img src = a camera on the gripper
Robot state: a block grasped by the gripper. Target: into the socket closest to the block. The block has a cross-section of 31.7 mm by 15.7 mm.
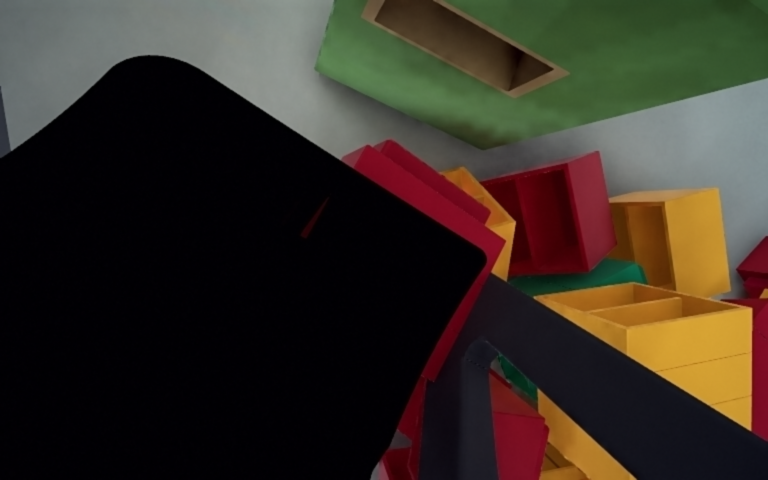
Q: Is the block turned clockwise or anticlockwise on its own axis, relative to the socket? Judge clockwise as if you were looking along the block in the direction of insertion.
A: clockwise
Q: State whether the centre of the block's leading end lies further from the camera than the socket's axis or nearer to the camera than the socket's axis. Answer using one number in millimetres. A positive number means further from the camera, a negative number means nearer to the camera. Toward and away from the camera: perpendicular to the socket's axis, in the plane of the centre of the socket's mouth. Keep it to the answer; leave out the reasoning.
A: 0.3
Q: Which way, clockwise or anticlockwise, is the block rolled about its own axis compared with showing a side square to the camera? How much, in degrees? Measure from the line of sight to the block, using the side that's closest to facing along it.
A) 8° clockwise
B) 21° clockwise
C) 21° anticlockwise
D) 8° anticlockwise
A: B
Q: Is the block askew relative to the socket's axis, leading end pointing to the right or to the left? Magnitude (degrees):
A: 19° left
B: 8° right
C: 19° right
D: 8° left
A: B
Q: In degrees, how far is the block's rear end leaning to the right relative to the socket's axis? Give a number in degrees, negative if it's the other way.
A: -8
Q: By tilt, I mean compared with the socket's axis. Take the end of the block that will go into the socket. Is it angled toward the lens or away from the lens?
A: Away from the lens
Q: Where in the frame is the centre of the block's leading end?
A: [433, 177]
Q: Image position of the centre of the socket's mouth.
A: [460, 43]
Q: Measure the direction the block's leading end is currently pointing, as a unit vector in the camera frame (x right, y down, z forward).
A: [0.48, -0.87, 0.13]
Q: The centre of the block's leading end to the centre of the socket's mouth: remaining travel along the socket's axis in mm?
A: 25.8 mm
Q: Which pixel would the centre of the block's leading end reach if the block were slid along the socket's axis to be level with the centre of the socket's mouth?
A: [481, 52]
